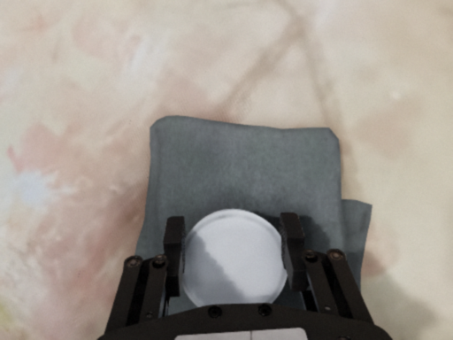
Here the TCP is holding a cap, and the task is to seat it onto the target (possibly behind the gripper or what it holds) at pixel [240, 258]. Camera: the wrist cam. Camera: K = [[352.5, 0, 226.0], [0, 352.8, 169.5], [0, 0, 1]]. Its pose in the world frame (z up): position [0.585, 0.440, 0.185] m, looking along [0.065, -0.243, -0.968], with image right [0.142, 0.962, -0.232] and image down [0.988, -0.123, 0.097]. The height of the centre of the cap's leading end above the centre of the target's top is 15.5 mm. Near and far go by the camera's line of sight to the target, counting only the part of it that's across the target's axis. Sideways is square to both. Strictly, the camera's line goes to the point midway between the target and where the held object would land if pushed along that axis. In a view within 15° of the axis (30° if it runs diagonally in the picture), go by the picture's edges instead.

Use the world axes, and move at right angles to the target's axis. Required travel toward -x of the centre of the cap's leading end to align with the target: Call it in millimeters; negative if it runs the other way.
-5.5
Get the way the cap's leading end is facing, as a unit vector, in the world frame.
[0.01, -0.27, -0.96]
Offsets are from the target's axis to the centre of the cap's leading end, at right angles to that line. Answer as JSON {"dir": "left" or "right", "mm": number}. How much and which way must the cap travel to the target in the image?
{"dir": "right", "mm": 3.6}
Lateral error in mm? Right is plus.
-3.6 mm
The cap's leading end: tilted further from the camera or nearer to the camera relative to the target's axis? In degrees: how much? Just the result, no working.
Further, 10.0°
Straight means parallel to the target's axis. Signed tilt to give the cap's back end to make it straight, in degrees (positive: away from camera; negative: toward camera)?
+10.0°
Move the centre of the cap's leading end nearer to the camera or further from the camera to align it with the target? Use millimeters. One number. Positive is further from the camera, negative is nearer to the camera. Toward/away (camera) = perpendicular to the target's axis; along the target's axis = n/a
4.2
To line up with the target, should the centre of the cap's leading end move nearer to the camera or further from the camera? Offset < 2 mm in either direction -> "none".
Further
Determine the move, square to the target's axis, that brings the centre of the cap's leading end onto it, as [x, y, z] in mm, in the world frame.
[5.5, 0.3, 0.0]
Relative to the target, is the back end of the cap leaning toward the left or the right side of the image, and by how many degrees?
Toward the right side, 12.1 degrees
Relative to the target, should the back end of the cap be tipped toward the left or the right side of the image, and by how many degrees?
Toward the left side, 12.1 degrees
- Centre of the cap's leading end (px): x=232, y=258
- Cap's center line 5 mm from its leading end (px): x=233, y=261
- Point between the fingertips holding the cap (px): x=233, y=234
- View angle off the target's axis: 22.6°
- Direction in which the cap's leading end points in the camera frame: [-0.03, -0.05, 1.00]
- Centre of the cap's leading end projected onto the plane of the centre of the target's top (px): x=238, y=248
